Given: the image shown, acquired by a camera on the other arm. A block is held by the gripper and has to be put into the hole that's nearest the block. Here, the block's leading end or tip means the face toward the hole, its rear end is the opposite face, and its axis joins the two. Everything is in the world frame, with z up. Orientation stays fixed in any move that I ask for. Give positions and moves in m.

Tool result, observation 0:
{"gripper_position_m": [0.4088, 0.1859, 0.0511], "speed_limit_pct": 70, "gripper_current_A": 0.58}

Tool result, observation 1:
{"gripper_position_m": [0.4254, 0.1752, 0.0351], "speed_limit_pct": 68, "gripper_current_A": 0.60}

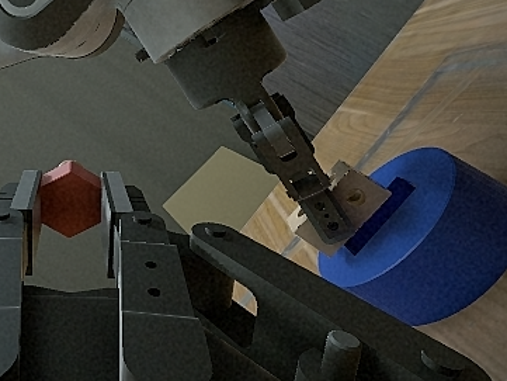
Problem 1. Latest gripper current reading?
0.60 A

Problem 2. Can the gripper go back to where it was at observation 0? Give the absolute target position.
[0.4088, 0.1859, 0.0511]
